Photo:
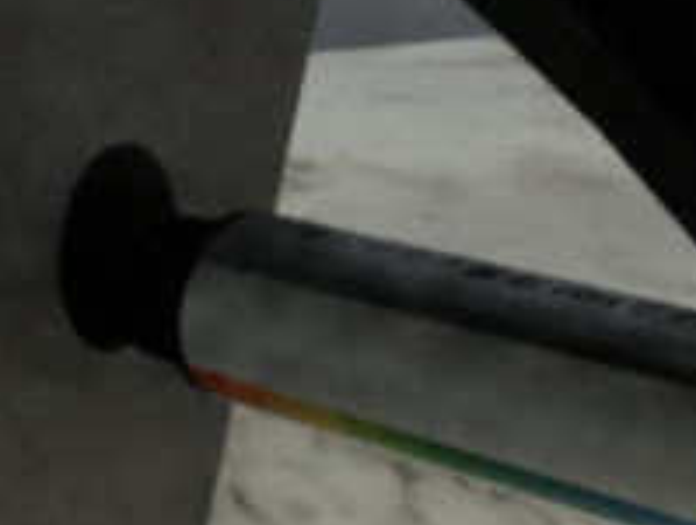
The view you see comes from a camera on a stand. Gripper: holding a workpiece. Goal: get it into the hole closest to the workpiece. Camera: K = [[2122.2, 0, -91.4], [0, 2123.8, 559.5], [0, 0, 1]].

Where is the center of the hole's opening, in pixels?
[119, 248]
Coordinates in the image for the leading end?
[165, 284]
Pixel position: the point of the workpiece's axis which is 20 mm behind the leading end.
[408, 351]
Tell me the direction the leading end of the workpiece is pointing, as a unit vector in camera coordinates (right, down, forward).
[-0.56, -0.28, 0.78]
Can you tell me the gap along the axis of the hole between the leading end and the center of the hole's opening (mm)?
3.5
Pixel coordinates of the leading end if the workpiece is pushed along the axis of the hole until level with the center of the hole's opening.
[119, 279]
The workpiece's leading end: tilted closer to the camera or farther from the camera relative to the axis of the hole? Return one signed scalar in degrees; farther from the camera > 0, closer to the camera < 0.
15
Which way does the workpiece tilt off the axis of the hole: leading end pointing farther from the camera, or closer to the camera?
Farther
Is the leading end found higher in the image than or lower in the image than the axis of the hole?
Lower
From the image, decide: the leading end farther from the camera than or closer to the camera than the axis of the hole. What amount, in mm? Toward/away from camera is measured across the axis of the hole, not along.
0.3 mm farther
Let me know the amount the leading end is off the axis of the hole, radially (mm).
1.9
